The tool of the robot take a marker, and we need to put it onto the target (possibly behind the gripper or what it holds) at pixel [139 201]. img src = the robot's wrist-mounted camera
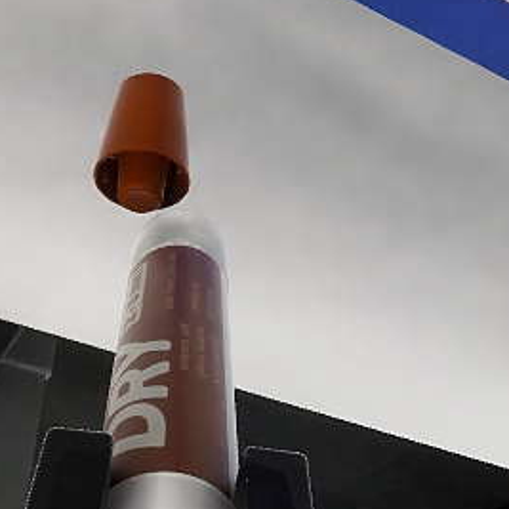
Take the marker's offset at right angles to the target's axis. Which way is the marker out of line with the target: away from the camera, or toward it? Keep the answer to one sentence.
It is out of line away from the camera.

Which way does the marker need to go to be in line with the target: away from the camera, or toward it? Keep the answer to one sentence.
It needs to go toward the camera.

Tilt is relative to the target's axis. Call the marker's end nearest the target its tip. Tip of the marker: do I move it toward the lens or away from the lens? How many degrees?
Toward the lens, 31°

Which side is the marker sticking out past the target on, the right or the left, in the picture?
right
